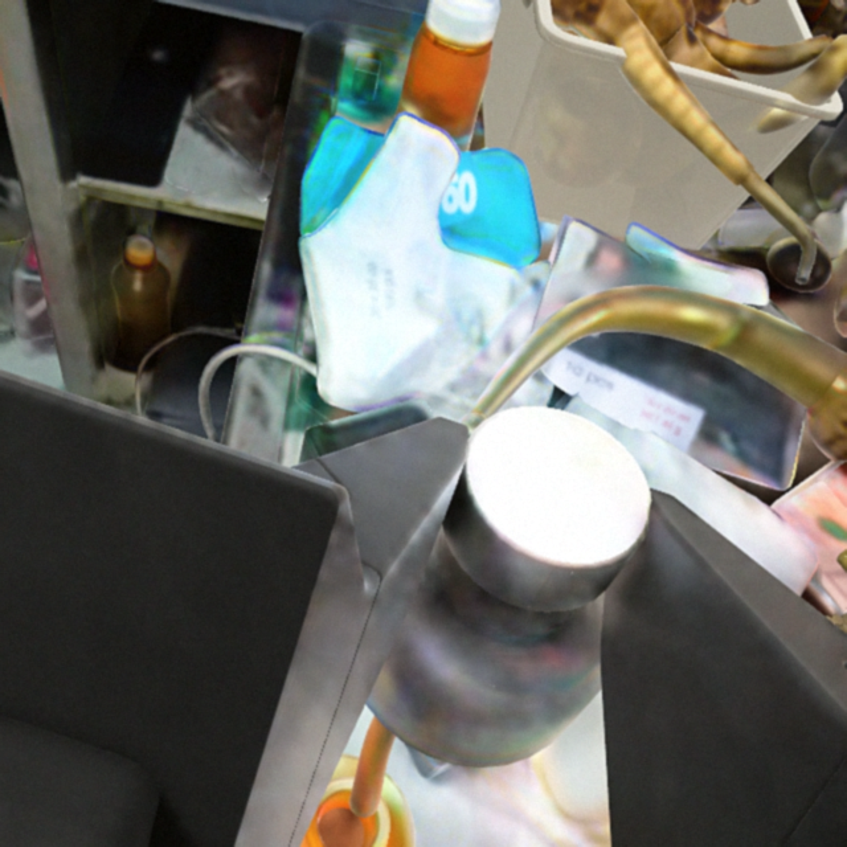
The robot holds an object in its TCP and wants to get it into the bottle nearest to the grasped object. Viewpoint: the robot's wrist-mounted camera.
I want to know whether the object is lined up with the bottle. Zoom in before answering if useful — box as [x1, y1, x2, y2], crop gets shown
[270, 697, 420, 847]
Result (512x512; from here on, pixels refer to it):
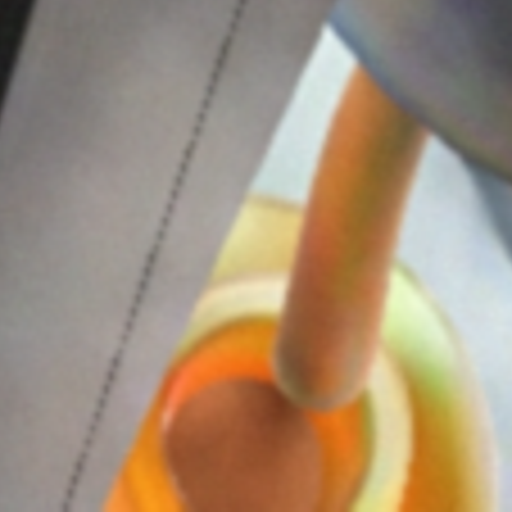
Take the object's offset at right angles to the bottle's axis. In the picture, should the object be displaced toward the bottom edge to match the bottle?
Yes
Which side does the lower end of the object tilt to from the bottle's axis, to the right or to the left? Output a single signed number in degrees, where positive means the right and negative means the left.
-1
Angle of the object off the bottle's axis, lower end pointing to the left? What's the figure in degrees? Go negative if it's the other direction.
1
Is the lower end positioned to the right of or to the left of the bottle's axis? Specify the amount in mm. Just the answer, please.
right, 1.7 mm
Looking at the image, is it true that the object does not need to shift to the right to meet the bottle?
Yes
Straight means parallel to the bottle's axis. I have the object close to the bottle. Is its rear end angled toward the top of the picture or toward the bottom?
Top
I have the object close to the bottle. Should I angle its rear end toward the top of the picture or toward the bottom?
Bottom
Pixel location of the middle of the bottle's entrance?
x=268, y=427
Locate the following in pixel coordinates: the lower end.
x=319, y=361
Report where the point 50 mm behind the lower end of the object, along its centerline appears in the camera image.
x=471, y=87
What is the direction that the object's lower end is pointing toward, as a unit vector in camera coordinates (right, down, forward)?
[-0.22, 0.63, 0.75]
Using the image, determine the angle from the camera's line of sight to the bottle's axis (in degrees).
13°
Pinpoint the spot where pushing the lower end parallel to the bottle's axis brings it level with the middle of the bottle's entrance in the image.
x=293, y=397
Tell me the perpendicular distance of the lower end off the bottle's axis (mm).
2.6 mm
